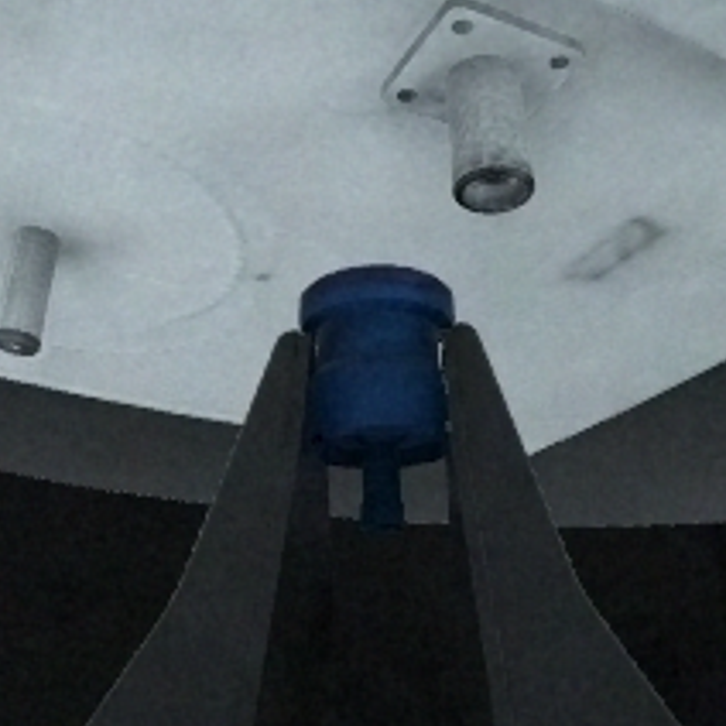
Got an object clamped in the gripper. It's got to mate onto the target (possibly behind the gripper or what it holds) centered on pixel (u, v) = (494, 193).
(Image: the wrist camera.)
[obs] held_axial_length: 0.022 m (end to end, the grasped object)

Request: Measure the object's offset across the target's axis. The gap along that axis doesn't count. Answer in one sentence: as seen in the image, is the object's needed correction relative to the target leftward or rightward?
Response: Its needed correction is rightward.

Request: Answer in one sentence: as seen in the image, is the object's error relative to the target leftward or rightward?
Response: Its error is leftward.

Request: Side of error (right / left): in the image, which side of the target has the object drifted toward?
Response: Left
